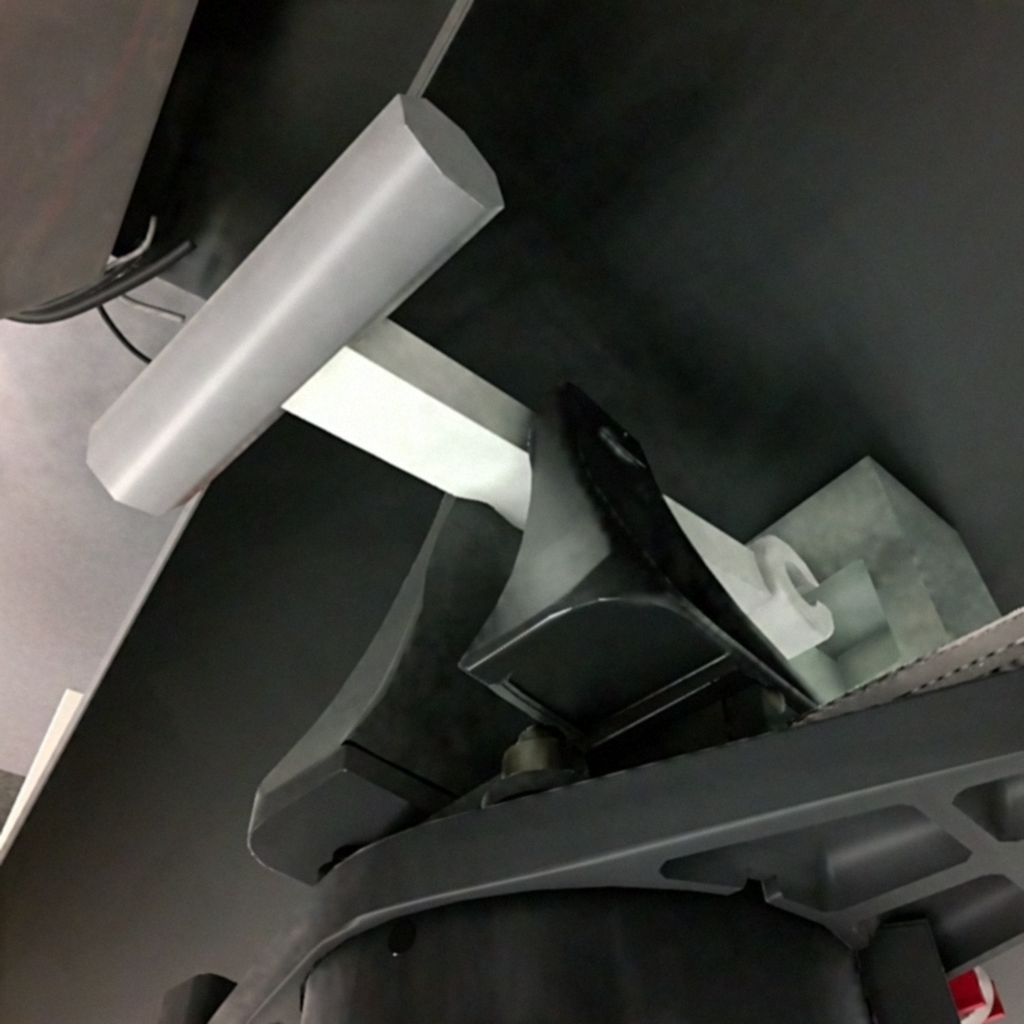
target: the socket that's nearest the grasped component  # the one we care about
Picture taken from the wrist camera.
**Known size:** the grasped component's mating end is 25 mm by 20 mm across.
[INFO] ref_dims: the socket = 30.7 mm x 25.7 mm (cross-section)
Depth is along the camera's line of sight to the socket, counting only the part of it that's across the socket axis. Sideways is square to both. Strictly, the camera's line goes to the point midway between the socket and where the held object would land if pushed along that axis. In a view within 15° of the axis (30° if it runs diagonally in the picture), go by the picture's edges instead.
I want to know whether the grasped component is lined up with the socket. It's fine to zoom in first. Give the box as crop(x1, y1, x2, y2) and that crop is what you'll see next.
crop(660, 450, 1000, 790)
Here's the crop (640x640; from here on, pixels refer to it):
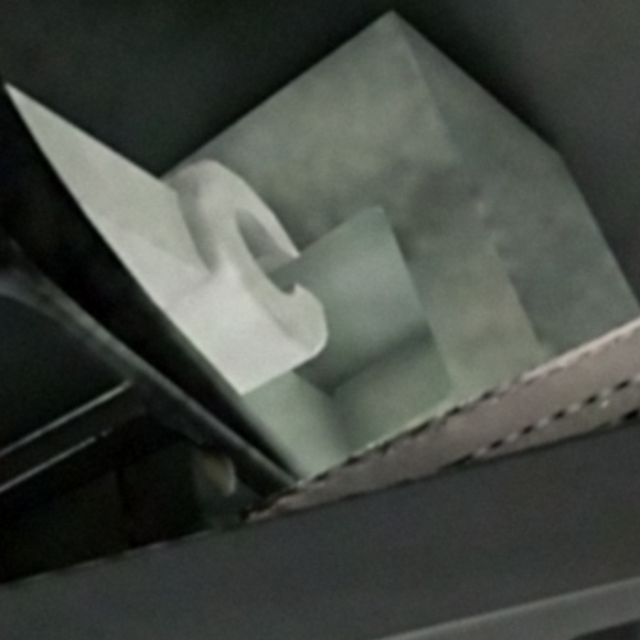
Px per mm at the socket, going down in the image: 8.5

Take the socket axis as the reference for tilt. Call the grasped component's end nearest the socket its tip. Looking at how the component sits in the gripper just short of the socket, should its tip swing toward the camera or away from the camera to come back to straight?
Its tip should swing 16° toward the camera.

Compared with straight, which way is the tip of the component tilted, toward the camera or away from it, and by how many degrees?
Away from the camera, 16°
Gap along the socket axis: 5.4 mm
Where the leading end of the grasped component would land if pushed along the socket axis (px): (270, 341)

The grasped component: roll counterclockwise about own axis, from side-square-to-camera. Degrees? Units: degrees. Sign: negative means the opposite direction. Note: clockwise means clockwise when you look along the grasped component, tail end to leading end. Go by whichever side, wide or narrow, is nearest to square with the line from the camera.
-34

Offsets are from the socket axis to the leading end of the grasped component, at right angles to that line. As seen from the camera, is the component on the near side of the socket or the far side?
far

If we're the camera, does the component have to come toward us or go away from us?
toward us
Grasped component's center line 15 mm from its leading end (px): (179, 286)
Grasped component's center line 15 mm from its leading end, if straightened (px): (160, 264)
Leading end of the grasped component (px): (242, 322)
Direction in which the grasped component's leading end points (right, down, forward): [0.67, 0.35, 0.65]
